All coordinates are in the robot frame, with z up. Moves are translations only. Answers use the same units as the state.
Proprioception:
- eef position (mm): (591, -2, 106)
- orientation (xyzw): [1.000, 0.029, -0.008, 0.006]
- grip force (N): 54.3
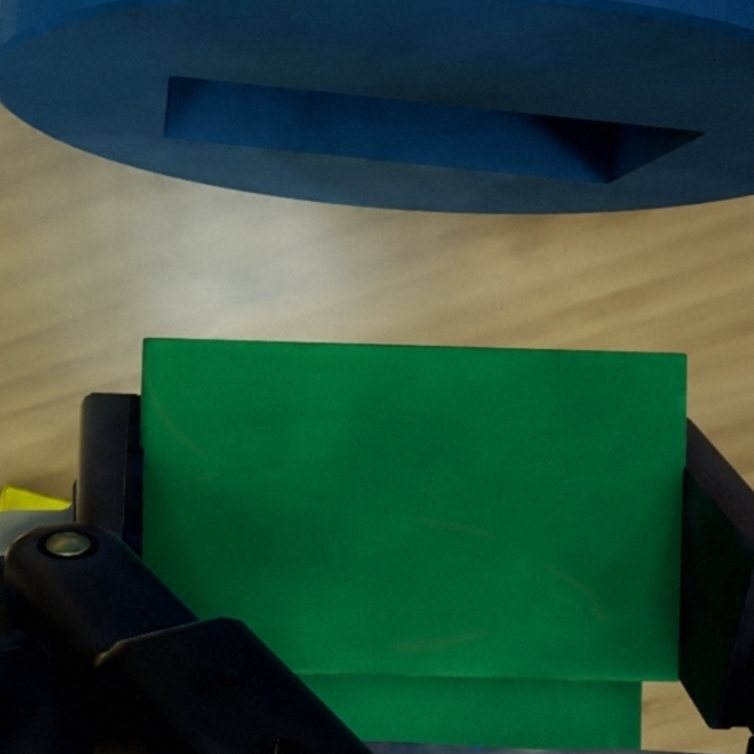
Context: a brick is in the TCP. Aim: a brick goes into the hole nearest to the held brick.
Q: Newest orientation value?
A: [1.000, 0.029, -0.008, 0.006]
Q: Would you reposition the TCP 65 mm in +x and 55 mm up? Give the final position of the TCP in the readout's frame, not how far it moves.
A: (656, -2, 161)
